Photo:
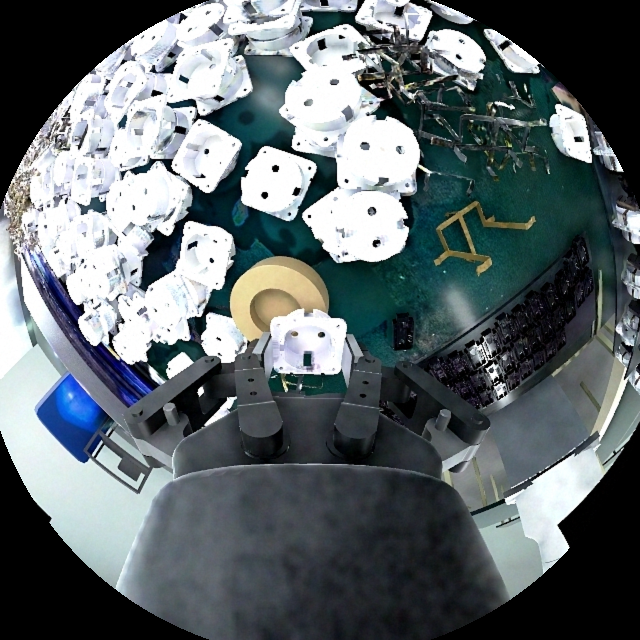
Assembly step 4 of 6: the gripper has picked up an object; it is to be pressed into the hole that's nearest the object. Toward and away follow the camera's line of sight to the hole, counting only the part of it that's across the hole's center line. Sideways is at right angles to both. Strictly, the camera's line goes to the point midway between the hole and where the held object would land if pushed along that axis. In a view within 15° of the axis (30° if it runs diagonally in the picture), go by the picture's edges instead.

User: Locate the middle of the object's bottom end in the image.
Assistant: (308, 333)
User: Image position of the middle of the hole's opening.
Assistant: (275, 314)
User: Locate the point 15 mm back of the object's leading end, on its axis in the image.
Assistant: (307, 345)
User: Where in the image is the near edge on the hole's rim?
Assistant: (284, 290)
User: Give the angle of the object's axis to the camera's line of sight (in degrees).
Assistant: 33°
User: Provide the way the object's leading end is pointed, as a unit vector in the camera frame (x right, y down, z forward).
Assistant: [-0.04, -0.50, 0.87]
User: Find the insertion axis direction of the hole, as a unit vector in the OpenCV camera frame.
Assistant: [0.11, -0.50, 0.86]
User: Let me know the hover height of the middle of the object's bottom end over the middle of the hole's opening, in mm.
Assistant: 10 mm
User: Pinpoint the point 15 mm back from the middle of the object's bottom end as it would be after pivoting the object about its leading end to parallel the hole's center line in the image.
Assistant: (304, 346)
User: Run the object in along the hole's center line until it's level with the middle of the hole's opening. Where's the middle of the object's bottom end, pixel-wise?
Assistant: (310, 326)
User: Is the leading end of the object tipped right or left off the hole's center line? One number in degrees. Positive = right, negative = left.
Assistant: -8
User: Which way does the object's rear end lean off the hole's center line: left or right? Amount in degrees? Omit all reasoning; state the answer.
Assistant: Right, 8°
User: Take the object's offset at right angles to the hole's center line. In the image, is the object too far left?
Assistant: No
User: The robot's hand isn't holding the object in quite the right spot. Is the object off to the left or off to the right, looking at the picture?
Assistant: It's off to the right.
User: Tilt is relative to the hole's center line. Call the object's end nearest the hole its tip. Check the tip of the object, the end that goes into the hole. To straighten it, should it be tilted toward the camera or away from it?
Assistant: Toward the camera
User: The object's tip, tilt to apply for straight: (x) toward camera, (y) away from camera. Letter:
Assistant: x
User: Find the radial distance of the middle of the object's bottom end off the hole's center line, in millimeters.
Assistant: 28 mm
